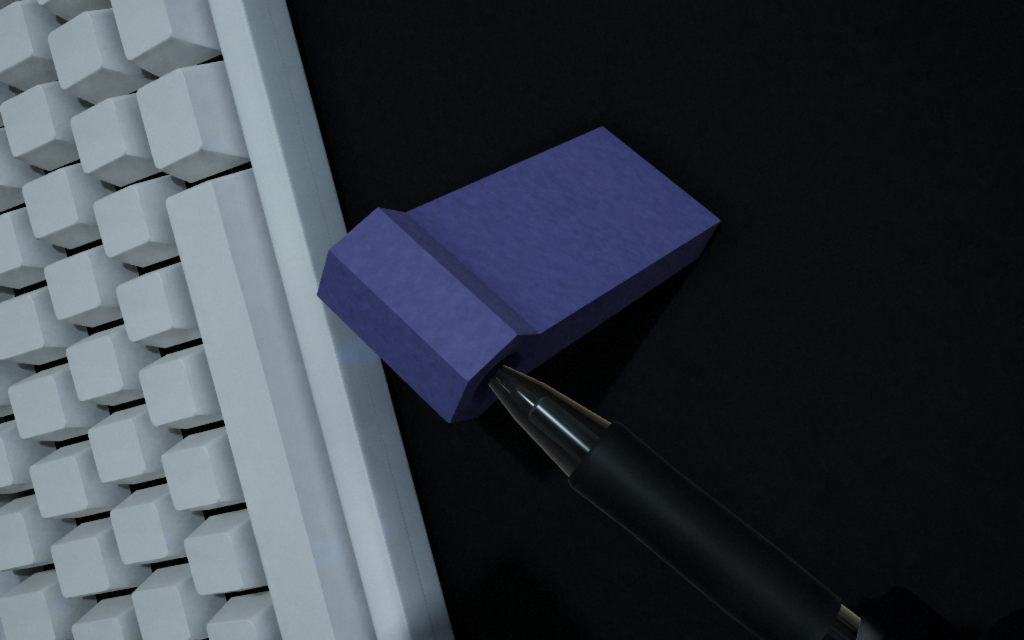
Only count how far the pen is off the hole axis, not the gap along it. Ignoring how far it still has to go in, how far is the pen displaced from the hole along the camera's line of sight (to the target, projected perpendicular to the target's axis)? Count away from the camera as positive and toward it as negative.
-5 mm

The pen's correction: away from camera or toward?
Away from the camera.

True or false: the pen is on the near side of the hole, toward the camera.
True

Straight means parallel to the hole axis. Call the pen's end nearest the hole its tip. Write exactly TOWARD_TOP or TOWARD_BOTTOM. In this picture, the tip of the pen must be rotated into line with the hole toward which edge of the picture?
TOWARD_TOP

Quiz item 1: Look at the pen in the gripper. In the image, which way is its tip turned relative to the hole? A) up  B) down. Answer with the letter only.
B

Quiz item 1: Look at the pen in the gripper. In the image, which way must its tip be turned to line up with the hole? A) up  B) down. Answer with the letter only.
A

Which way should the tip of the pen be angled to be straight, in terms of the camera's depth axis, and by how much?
Away from the camera, 9°
